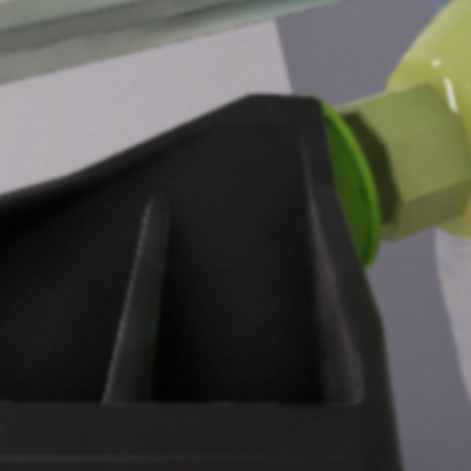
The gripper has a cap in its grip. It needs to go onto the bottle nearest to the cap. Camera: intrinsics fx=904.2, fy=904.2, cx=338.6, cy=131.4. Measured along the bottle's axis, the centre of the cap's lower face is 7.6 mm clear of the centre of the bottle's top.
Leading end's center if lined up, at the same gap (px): x=324, y=185
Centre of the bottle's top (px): x=361, y=173
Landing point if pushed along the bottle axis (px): x=361, y=173
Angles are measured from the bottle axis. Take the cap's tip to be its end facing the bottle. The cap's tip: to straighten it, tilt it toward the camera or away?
Toward, by 5°.
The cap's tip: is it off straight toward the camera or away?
Away, by 5°.
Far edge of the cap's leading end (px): x=285, y=199
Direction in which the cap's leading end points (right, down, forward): [0.83, -0.26, 0.50]
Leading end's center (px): x=324, y=186
